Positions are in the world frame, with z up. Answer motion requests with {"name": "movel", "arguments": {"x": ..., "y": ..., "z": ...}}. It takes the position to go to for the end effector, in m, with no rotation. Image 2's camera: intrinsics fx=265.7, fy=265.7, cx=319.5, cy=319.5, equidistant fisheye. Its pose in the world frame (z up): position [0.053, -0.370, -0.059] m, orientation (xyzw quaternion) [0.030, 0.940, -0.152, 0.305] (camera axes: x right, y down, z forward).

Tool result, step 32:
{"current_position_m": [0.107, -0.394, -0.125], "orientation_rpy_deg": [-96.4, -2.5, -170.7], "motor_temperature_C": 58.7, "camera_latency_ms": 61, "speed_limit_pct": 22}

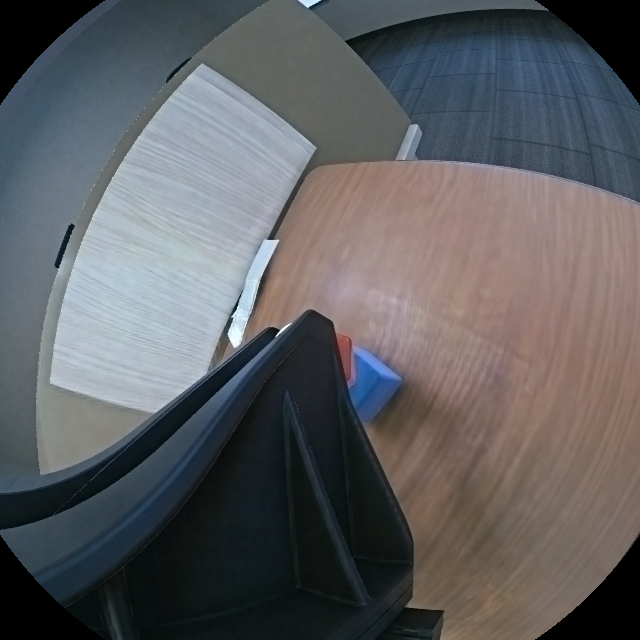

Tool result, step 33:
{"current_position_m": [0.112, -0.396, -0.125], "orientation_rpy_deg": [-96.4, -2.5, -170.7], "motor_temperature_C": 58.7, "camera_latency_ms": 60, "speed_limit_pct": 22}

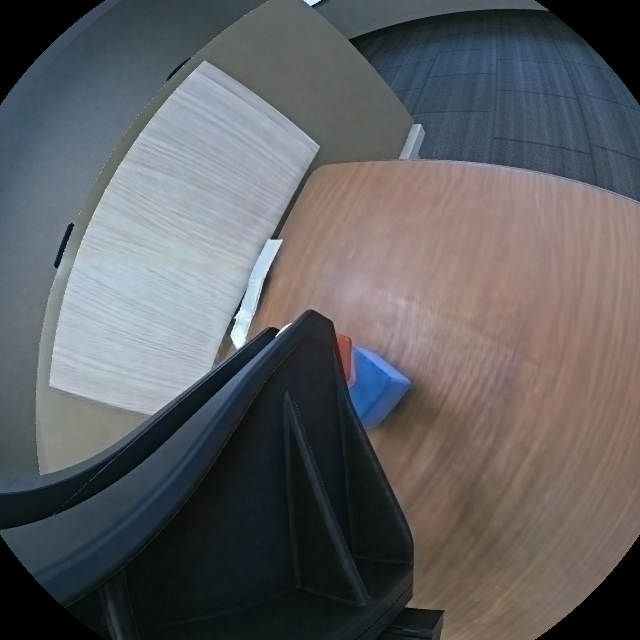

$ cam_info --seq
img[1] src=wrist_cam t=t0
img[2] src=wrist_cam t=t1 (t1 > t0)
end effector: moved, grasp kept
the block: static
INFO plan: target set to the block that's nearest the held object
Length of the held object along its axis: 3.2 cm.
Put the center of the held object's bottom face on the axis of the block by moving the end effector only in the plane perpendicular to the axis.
{"name": "movel", "arguments": {"x": 0.115, "y": -0.392, "z": -0.125}}

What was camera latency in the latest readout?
60 ms

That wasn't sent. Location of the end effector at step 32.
[0.107, -0.394, -0.125]

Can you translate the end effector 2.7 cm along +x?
{"name": "movel", "arguments": {"x": 0.139, "y": -0.396, "z": -0.125}}
